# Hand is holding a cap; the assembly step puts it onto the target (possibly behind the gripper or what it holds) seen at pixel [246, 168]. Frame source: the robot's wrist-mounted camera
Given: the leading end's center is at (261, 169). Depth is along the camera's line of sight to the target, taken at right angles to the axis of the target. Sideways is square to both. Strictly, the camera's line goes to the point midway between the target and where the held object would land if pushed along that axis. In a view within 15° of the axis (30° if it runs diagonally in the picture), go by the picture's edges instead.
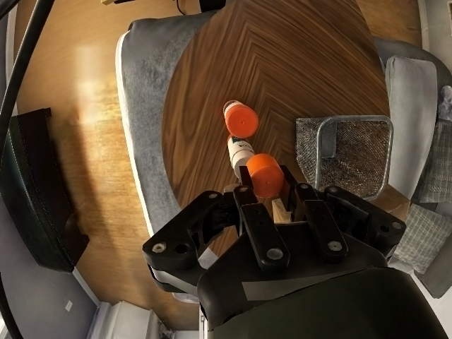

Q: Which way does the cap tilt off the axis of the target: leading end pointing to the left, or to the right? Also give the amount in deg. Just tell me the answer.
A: 2° right
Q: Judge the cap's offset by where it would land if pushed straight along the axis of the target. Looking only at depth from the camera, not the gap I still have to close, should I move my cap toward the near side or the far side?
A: Toward the far side.
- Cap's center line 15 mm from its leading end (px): (264, 177)
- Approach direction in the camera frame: [-0.04, -0.38, 0.92]
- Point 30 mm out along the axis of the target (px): (251, 183)
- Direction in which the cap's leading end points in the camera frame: [-0.02, -0.41, 0.91]
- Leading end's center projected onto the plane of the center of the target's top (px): (257, 160)
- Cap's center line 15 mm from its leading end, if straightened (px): (265, 176)
